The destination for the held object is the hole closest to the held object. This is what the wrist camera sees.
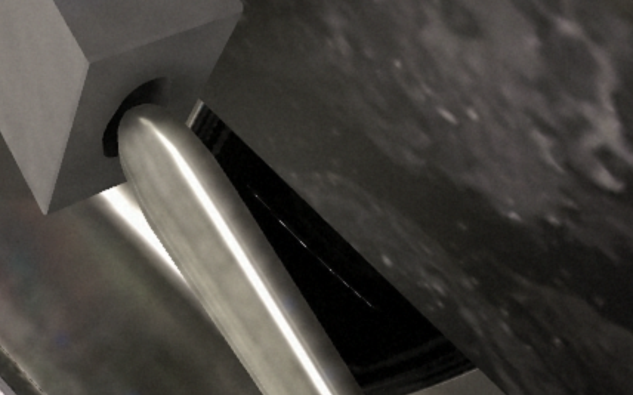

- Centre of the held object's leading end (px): [127, 112]
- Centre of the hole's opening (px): [135, 119]
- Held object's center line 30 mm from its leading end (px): [252, 302]
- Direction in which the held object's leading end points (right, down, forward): [-0.54, -0.80, 0.27]
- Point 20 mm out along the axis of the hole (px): [204, 238]
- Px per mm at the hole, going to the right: 7.0
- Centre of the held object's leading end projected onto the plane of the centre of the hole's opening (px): [121, 102]
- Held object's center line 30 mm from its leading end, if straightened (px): [240, 309]

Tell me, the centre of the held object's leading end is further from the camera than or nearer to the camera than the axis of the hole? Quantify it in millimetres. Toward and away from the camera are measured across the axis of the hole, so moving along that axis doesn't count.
Nearer, 8.7 mm

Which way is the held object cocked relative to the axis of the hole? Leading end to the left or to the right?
Left

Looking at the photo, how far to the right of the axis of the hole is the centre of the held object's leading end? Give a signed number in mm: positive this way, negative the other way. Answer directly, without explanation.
-0.5

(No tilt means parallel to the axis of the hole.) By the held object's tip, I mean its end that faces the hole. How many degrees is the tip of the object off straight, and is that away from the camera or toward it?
2°, toward the camera

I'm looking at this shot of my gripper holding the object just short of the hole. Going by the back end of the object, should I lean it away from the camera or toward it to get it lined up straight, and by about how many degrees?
Toward the camera, 2°
